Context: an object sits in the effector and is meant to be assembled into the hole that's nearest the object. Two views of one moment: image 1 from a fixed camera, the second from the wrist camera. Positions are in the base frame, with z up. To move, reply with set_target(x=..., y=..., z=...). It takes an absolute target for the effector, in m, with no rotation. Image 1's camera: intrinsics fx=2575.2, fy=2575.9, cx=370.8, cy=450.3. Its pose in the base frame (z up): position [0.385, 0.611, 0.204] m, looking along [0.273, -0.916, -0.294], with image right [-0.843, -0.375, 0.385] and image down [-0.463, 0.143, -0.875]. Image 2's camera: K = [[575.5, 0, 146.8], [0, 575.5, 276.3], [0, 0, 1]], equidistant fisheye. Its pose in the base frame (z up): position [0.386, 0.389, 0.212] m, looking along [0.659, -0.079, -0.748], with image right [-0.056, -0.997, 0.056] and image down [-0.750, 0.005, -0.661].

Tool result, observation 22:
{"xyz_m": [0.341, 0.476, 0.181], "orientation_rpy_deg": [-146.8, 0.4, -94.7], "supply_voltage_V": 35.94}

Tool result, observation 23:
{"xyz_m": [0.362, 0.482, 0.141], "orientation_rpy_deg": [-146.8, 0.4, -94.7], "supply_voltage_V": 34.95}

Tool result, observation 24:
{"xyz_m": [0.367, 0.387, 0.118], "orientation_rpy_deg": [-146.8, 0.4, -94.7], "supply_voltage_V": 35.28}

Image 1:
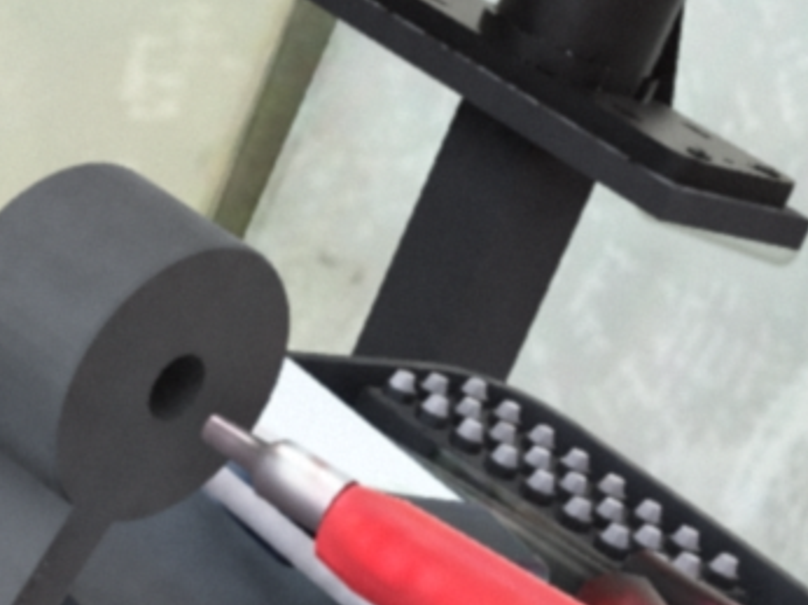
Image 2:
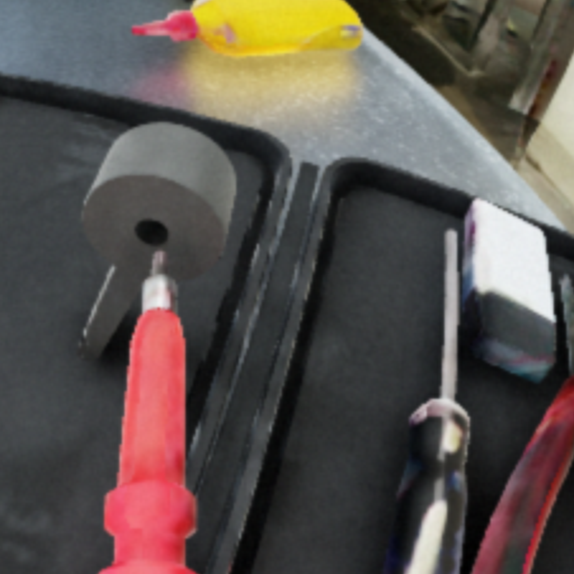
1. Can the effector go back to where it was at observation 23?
set_target(x=0.362, y=0.482, z=0.141)
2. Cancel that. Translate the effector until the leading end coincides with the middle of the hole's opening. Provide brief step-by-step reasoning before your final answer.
Now at [0.367, 0.387, 0.118]
Move by [0.004, 0.002, 0.003]
x: 0.367 + 0.004 = 0.371
y: 0.387 + 0.002 = 0.389
z: 0.118 + 0.003 = 0.121
=> set_target(x=0.371, y=0.389, z=0.121)
